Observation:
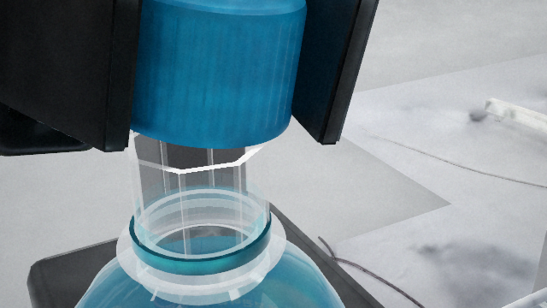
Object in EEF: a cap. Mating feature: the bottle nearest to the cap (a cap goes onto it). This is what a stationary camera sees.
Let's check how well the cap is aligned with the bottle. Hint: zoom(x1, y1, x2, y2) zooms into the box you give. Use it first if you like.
zoom(70, 0, 350, 280)
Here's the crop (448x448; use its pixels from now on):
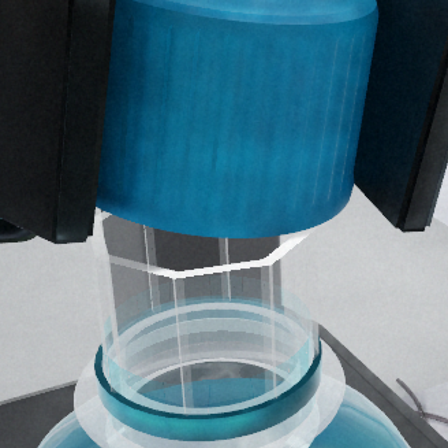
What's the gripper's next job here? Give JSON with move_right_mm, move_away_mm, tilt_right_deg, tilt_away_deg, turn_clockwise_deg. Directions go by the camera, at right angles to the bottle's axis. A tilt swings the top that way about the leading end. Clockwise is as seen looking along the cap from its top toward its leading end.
{"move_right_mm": -0.9, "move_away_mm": 3.0, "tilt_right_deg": -9, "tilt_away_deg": 3, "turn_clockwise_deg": 0}
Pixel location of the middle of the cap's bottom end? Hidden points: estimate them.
(205, 167)
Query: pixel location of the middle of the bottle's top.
(201, 224)
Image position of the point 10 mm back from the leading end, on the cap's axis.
(216, 76)
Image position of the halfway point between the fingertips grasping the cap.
(279, 108)
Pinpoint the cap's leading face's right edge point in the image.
(351, 181)
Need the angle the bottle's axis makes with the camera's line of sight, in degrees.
66
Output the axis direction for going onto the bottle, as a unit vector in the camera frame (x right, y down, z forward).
[0.00, 0.90, 0.44]
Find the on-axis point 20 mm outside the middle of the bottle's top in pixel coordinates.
(189, 46)
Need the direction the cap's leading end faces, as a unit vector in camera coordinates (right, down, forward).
[-0.16, 0.88, 0.45]
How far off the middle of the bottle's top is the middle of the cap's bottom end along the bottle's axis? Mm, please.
7.9 mm
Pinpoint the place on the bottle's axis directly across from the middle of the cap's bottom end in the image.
(196, 157)
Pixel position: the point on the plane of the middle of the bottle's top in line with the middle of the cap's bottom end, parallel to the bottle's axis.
(209, 234)
